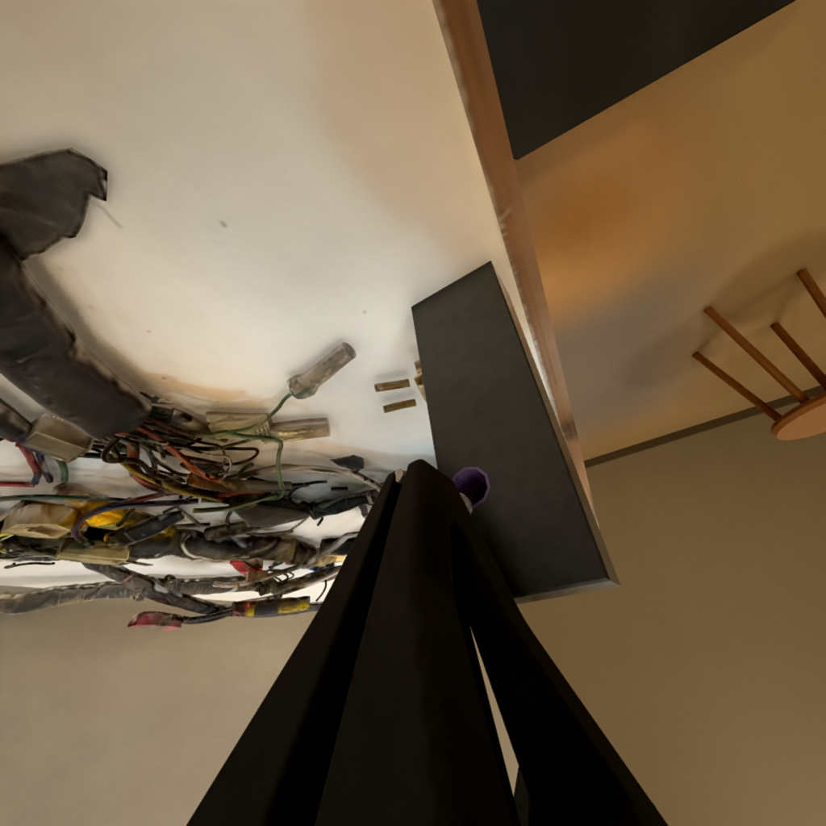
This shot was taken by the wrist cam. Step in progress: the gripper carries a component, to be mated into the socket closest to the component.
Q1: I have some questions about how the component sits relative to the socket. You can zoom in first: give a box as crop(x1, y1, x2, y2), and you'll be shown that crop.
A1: crop(390, 430, 550, 590)
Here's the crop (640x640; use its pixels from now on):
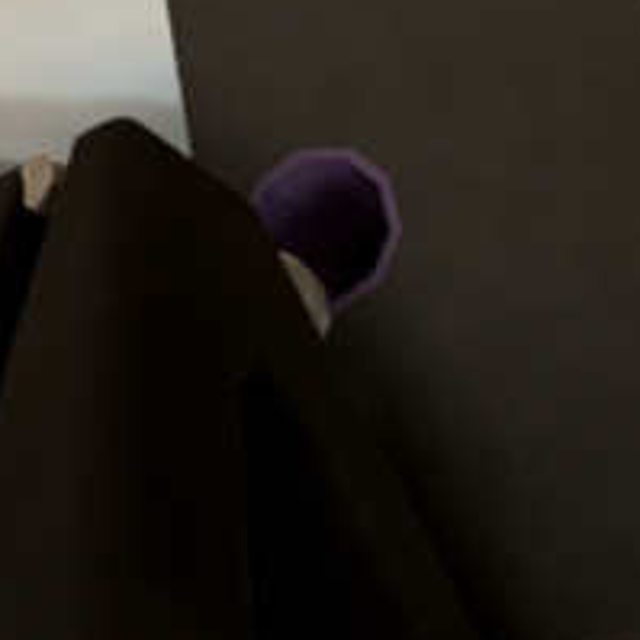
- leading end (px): [306, 319]
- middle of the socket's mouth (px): [317, 228]
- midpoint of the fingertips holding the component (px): [127, 187]
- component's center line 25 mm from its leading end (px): [46, 192]
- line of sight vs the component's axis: 40°
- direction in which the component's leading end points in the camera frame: [0.68, 0.44, 0.58]
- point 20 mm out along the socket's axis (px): [178, 142]
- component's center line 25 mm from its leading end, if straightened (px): [111, 220]
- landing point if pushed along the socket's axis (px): [323, 328]
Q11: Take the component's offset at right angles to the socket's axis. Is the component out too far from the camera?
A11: No
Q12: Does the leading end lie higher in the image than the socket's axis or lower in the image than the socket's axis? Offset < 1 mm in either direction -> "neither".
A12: lower
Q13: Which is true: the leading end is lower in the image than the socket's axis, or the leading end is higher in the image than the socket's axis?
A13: lower
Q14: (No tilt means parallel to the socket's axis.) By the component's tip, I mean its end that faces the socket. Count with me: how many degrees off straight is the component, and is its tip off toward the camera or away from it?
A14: 12 degrees, toward the camera.
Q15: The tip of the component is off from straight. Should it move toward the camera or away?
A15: away
